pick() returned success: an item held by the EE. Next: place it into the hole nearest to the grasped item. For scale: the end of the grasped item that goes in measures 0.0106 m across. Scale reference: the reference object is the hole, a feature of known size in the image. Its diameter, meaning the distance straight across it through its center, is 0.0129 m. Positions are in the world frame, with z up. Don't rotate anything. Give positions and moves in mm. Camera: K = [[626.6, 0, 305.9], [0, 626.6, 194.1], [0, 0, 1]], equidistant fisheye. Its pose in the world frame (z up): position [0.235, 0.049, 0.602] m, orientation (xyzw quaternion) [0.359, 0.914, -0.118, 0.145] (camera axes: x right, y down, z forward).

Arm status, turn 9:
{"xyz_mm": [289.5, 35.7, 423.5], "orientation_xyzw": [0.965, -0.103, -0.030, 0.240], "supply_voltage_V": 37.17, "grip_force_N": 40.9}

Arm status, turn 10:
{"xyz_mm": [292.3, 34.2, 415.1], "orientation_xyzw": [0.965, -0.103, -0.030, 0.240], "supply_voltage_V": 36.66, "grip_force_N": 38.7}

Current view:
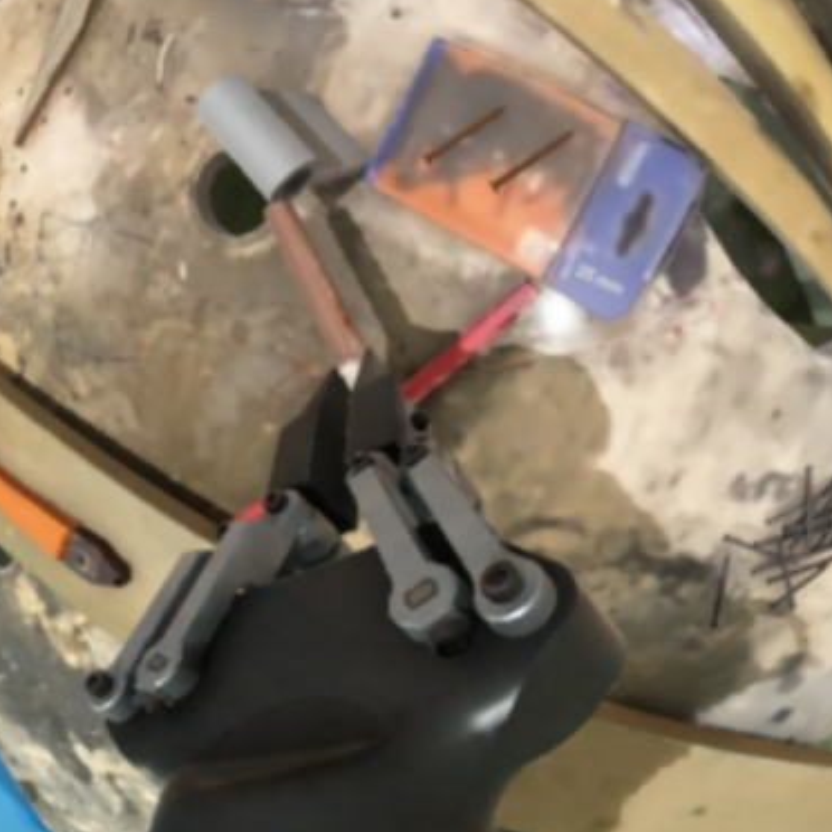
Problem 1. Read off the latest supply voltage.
36.66 V
